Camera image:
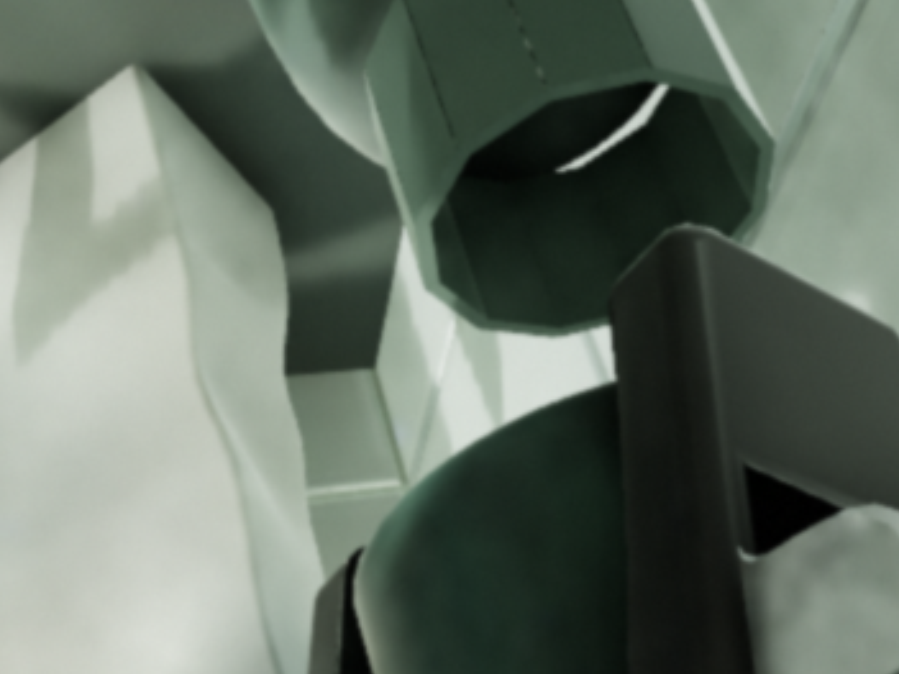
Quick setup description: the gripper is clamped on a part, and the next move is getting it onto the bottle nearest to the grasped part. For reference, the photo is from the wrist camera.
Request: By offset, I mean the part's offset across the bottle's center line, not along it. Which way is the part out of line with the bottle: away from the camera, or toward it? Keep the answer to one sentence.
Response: It is out of line toward the camera.
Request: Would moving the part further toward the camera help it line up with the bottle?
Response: No
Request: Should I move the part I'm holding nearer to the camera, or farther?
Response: I should move it farther.
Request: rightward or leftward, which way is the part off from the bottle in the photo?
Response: leftward
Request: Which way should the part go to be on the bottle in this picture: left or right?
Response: right
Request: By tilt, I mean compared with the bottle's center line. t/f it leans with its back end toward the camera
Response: false
